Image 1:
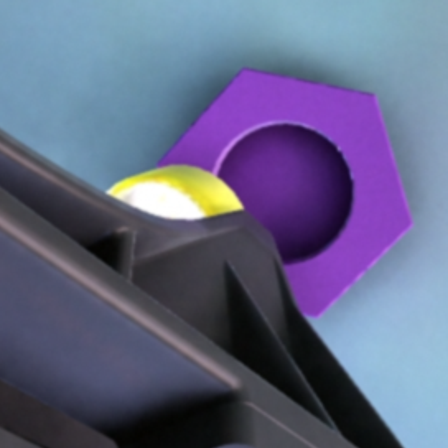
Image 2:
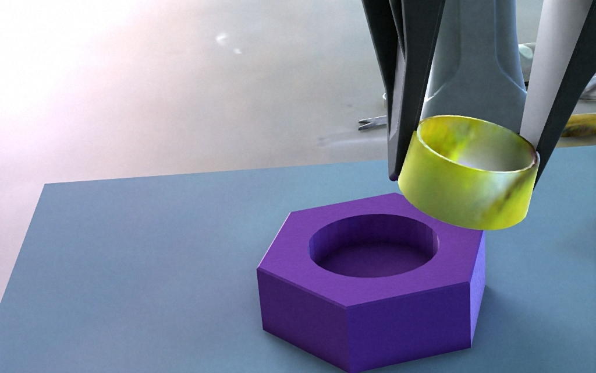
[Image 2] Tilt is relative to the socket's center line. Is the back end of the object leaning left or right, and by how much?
Right, 15°
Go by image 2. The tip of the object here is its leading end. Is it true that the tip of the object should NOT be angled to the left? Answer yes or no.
yes
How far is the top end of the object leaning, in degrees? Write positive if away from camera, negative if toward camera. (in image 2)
-2°
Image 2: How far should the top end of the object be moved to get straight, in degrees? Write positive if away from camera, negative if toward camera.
+2°
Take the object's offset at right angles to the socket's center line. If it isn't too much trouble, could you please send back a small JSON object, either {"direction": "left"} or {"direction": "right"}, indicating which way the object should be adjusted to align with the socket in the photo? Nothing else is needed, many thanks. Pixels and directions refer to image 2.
{"direction": "left"}
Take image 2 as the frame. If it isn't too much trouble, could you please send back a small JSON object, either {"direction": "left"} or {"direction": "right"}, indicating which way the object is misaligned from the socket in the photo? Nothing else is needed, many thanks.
{"direction": "right"}
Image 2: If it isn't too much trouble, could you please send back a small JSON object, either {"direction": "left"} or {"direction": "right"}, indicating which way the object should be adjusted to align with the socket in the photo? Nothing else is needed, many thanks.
{"direction": "left"}
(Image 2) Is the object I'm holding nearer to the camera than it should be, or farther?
It's nearer than it should be.
